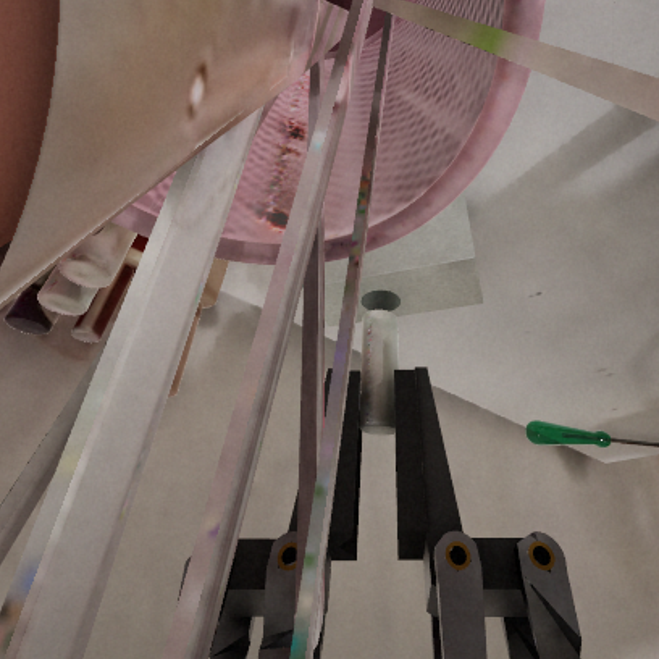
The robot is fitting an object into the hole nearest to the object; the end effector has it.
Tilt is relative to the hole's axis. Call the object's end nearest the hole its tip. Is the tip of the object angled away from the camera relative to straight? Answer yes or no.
no
